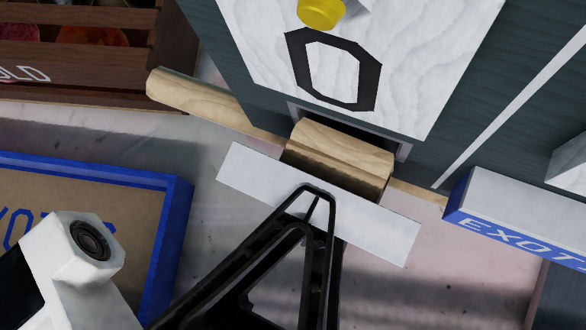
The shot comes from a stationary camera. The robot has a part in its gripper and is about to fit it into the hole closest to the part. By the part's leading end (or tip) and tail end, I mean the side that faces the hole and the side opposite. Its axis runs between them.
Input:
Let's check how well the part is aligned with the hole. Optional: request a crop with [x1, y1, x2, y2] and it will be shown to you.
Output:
[250, 70, 460, 280]
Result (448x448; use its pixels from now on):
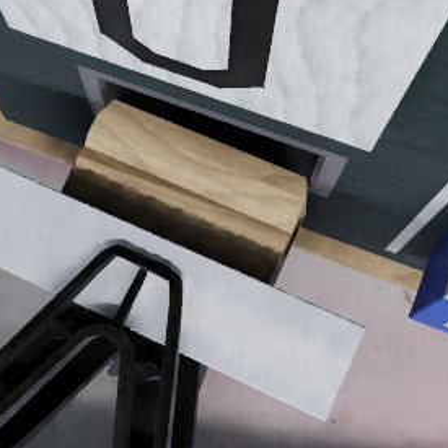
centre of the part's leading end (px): [212, 145]
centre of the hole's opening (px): [208, 133]
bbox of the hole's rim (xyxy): [99, 78, 322, 185]
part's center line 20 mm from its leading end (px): [167, 244]
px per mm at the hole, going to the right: 5.4
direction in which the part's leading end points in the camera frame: [0.42, -0.91, 0.05]
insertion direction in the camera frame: [0.38, -0.91, 0.17]
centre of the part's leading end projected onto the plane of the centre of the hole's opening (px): [217, 132]
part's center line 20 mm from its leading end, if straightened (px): [172, 245]
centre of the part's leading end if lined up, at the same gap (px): [203, 146]

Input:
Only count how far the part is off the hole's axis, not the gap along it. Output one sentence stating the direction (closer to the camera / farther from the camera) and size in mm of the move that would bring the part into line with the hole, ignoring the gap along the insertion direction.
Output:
Move it 3.0 mm farther from the camera.

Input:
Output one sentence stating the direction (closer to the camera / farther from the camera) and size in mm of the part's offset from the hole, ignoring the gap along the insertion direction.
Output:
The part is 3.0 mm closer to the camera.

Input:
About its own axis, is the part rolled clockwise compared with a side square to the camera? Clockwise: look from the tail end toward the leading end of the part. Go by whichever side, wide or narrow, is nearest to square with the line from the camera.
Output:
no

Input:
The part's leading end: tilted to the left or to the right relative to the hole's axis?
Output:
right

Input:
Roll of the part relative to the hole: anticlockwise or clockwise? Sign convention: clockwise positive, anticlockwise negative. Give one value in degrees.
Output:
-3

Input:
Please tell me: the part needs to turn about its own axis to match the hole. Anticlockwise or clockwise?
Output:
clockwise

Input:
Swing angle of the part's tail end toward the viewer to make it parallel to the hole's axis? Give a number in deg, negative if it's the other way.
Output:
7

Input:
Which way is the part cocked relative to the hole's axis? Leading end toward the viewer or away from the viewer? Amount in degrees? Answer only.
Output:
7 degrees toward

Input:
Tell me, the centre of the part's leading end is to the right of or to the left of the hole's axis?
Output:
right

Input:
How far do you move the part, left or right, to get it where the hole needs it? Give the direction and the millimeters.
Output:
1.4 mm left
